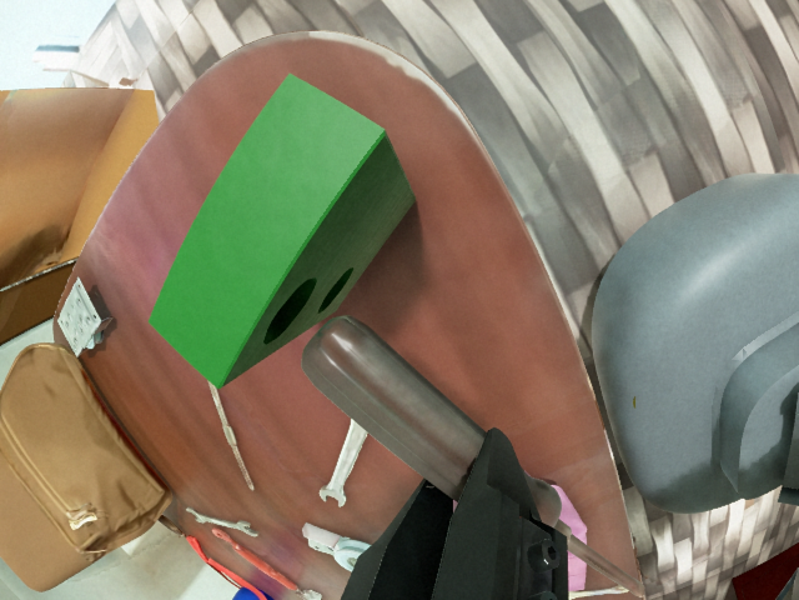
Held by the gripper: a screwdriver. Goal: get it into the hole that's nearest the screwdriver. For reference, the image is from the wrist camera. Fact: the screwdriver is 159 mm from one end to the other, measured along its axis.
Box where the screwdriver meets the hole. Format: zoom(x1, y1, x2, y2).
zoom(220, 210, 570, 560)
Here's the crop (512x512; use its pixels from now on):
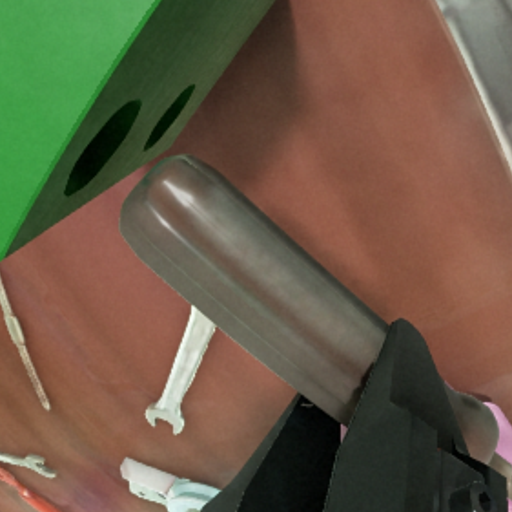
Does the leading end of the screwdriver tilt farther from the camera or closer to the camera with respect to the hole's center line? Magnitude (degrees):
1° farther
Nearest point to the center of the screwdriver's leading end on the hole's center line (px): [145, 180]
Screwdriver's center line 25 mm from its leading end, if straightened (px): [258, 267]
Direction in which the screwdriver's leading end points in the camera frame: [-0.74, -0.67, 0.03]
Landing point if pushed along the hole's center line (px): [102, 148]
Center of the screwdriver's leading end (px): [143, 181]
